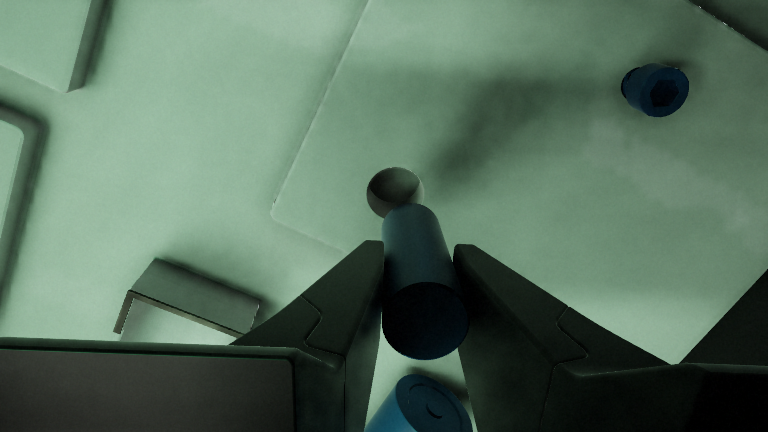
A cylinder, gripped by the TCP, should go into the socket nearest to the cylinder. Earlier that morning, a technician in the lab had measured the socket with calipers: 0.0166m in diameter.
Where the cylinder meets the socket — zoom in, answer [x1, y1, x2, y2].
[250, 100, 530, 380]
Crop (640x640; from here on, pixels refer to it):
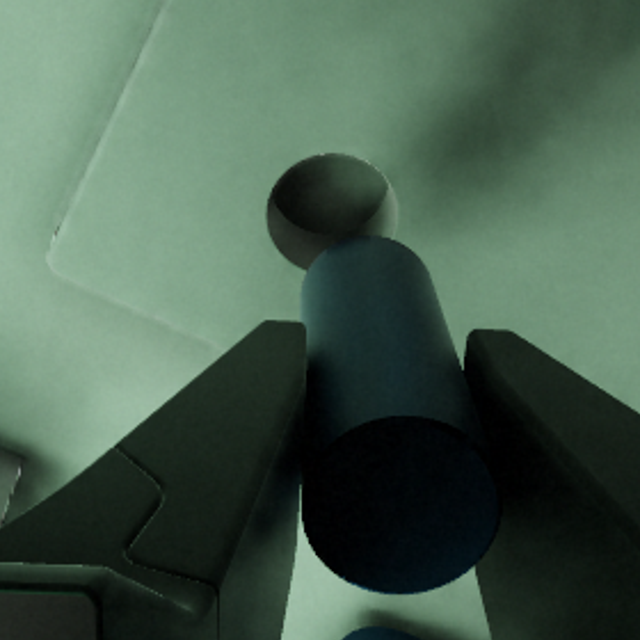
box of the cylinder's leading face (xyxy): [300, 234, 433, 360]
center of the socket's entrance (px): [332, 215]
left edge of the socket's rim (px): [267, 223]
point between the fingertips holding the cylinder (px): [372, 377]
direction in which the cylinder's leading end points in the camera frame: [-0.01, -0.31, 0.95]
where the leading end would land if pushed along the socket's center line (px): [359, 240]
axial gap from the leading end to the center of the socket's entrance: 17.1 mm
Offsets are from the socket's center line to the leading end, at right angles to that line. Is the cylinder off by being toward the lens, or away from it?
Away from the lens, 3.9 mm.
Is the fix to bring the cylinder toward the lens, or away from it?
Toward the lens, 3.9 mm.
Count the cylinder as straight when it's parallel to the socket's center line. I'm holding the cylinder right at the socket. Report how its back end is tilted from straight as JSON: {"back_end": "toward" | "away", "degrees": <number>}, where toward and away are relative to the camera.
{"back_end": "toward", "degrees": 6}
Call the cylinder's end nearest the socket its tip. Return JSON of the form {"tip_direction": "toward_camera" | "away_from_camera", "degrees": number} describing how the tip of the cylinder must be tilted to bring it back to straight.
{"tip_direction": "toward_camera", "degrees": 6}
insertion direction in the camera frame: [-0.01, -0.41, 0.91]
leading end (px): [367, 298]
